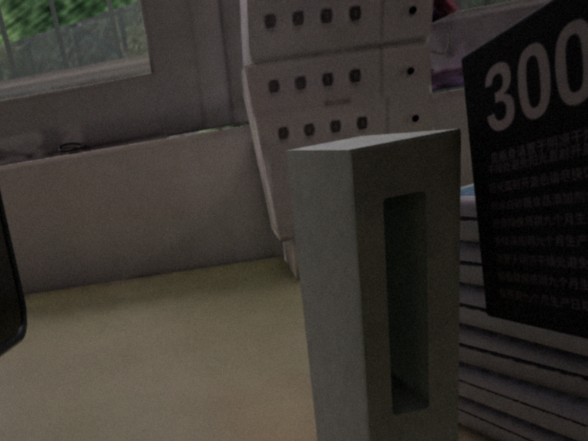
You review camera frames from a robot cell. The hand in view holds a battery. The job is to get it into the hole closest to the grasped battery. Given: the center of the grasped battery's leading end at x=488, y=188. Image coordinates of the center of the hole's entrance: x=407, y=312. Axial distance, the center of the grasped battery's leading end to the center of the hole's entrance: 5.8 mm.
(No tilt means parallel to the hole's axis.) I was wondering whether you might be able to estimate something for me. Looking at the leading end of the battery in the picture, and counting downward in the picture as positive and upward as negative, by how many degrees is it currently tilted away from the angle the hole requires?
+9.6°
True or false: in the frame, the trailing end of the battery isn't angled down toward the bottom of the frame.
True
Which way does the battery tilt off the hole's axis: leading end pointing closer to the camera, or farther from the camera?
farther
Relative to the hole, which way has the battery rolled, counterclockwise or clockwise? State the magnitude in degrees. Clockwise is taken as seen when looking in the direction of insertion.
0.7° clockwise
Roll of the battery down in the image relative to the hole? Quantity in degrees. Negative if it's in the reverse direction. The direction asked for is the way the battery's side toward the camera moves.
-0.7
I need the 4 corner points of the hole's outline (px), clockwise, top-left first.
x=382, y=198, x=425, y=190, x=429, y=407, x=392, y=415
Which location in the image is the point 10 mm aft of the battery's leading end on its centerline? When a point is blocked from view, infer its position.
x=530, y=181
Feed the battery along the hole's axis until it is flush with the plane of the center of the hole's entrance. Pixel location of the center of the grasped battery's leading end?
x=467, y=186
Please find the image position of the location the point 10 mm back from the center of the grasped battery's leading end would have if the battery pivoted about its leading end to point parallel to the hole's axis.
x=531, y=193
